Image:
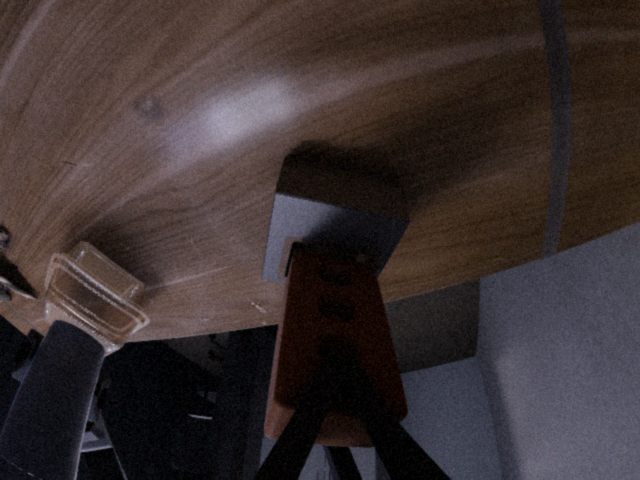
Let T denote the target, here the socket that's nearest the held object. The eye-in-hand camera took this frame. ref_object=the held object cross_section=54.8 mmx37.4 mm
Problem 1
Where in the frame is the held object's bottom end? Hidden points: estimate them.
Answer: (328, 277)
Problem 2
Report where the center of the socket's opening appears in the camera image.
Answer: (327, 267)
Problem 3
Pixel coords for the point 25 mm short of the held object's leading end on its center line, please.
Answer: (329, 301)
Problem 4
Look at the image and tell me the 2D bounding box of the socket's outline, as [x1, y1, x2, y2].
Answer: [283, 240, 375, 290]
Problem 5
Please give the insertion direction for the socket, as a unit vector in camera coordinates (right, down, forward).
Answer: [0.04, -0.69, 0.72]
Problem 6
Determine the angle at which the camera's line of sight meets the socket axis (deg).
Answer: 48.8
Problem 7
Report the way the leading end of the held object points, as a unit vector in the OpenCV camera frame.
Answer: [0.00, -0.49, 0.87]
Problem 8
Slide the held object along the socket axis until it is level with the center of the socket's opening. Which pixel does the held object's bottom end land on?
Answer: (328, 269)
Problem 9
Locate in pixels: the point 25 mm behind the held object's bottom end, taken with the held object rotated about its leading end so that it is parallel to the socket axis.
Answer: (327, 308)
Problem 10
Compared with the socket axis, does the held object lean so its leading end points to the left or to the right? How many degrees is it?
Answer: 2.0° left
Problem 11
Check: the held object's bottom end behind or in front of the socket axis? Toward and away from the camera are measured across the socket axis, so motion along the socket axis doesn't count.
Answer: Behind
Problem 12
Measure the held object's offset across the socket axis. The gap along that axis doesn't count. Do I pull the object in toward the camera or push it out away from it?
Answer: Pull it in toward the camera, 1.7 mm.
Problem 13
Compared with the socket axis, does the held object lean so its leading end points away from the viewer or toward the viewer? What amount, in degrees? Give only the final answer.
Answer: 14.3° away
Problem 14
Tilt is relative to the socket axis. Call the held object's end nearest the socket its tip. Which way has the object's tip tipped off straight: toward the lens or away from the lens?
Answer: Away from the lens, by 14.3°.
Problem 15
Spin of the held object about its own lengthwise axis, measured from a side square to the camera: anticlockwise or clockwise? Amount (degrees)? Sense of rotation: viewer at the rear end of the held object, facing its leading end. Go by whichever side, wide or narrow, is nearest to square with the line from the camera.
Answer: 17.2° clockwise
